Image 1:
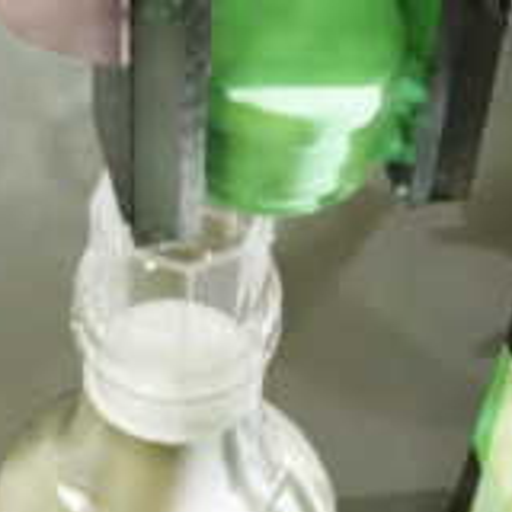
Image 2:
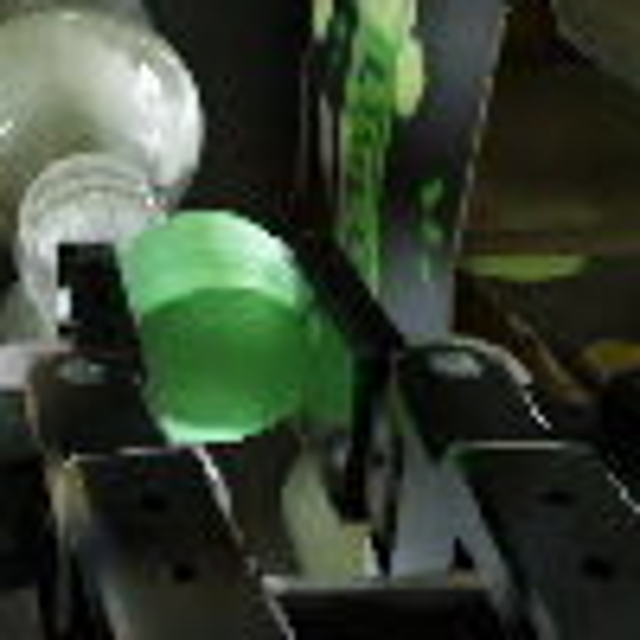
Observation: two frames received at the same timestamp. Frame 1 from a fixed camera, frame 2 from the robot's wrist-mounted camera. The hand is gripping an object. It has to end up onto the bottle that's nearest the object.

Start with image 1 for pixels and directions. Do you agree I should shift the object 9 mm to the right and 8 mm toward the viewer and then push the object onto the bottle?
Not yet. That move goes the wrong way. Tilt the object's rear end 7 degrees away from the viewer, pivoting on its leading end. Shift the object 9 mm to the left and 8 mm toward the viewer. Then push it straight on.
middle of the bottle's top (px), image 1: (182, 202)
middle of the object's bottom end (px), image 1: (268, 123)
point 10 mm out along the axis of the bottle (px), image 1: (186, 136)
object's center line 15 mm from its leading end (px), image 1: (284, 29)
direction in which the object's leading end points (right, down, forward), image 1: [-0.08, 0.44, 0.90]
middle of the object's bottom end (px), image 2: (193, 289)
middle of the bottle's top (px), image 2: (109, 308)
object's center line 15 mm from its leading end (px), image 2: (212, 357)
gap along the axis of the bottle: 5 mm
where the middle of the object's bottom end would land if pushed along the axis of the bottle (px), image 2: (186, 273)
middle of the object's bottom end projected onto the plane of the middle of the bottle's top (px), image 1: (264, 154)
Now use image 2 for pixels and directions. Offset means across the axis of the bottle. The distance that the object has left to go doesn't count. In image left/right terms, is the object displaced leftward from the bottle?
No
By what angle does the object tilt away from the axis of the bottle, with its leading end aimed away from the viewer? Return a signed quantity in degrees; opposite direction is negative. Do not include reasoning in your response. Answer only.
-6
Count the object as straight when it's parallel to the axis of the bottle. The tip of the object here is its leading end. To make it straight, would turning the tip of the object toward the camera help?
No
